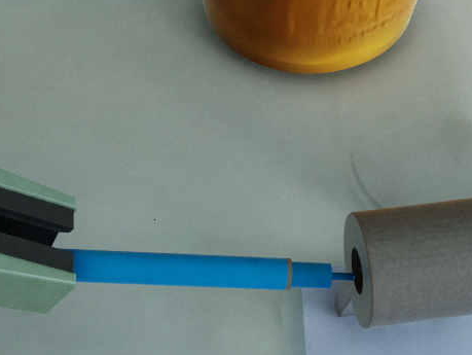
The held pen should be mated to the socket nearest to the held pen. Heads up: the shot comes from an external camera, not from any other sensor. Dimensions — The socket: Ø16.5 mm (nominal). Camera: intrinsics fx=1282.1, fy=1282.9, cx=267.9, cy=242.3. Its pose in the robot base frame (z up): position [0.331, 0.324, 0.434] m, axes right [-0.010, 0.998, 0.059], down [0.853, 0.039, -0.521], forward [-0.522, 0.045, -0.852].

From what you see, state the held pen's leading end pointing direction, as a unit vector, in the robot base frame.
[-0.05, 0.99, -0.10]
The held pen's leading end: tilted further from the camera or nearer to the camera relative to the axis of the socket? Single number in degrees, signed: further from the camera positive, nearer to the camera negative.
1.5
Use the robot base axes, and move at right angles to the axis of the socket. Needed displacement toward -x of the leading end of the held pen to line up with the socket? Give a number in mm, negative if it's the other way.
2
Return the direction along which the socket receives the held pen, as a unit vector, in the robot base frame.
[-0.19, 0.98, 0.00]
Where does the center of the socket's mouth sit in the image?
(356, 270)
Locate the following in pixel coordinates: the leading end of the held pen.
(355, 277)
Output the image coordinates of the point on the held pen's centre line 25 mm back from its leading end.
(284, 274)
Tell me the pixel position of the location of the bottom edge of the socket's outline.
(360, 294)
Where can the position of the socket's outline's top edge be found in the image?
(353, 246)
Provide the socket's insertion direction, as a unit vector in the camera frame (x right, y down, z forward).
[0.98, -0.12, 0.14]
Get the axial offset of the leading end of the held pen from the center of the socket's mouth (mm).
1 mm
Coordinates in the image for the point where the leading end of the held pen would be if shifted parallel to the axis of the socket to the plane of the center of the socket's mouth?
(357, 276)
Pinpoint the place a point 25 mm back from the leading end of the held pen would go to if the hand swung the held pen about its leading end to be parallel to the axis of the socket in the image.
(284, 286)
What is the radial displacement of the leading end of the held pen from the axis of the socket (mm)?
2 mm
